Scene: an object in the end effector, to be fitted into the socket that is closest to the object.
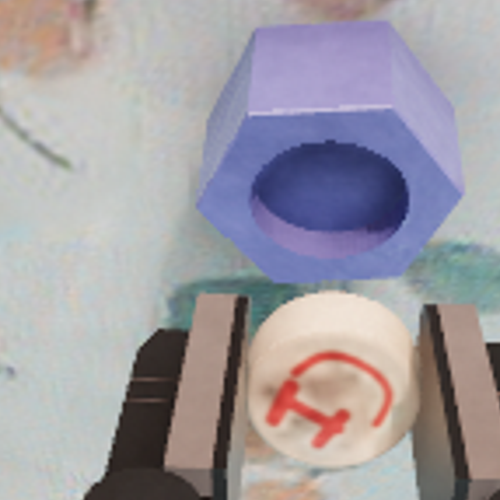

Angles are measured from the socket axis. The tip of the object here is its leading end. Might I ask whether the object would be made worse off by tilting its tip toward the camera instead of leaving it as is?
No
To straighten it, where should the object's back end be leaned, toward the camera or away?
It should be leaned away from the camera.
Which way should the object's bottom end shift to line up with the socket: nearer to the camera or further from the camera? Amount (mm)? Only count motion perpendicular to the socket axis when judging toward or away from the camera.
0 mm
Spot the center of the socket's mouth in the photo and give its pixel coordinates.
(329, 202)
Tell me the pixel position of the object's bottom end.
(332, 360)
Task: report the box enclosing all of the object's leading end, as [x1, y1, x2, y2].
[249, 288, 416, 426]
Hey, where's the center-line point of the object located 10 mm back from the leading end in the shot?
(332, 403)
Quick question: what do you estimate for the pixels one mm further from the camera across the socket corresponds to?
4.6
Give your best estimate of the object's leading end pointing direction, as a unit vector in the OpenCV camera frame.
[0.01, -0.43, 0.90]
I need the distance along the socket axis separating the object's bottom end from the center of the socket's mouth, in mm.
32
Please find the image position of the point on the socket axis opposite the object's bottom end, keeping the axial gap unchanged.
(328, 359)
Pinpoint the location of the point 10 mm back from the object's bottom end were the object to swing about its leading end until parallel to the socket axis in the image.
(332, 419)
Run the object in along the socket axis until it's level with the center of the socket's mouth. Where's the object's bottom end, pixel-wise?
(333, 203)
